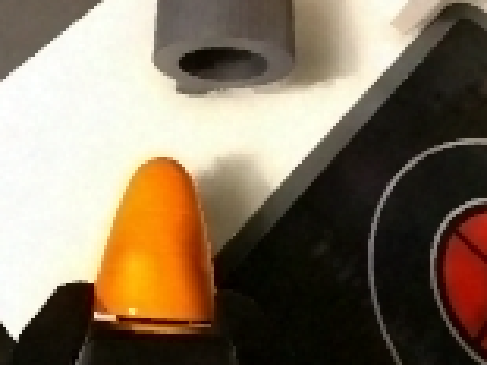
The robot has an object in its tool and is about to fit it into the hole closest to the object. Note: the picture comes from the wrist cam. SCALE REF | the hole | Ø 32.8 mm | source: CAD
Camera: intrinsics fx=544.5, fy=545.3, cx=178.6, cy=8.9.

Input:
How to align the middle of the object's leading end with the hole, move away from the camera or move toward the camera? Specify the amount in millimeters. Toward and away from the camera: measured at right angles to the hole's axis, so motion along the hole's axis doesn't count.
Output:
Unclear from this view: somewhere between 10.0 mm toward and 4.0 mm away. I'd look again from closer, or from another side.

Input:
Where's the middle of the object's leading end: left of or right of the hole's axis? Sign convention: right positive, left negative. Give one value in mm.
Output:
-19.3

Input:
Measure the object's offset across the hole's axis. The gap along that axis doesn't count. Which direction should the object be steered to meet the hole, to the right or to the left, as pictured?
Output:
It should be steered to the right.

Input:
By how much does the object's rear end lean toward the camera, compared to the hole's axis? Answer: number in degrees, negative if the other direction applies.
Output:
0
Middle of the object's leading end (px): (163, 158)
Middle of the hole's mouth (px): (223, 65)
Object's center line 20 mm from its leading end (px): (159, 221)
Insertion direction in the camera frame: [0.05, -0.89, 0.45]
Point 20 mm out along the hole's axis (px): (222, 120)
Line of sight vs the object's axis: 79°
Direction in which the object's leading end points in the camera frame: [0.06, -0.89, 0.45]
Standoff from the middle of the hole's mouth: 33.7 mm
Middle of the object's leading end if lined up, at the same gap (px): (221, 160)
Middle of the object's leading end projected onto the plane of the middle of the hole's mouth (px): (170, 63)
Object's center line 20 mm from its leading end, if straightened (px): (159, 221)
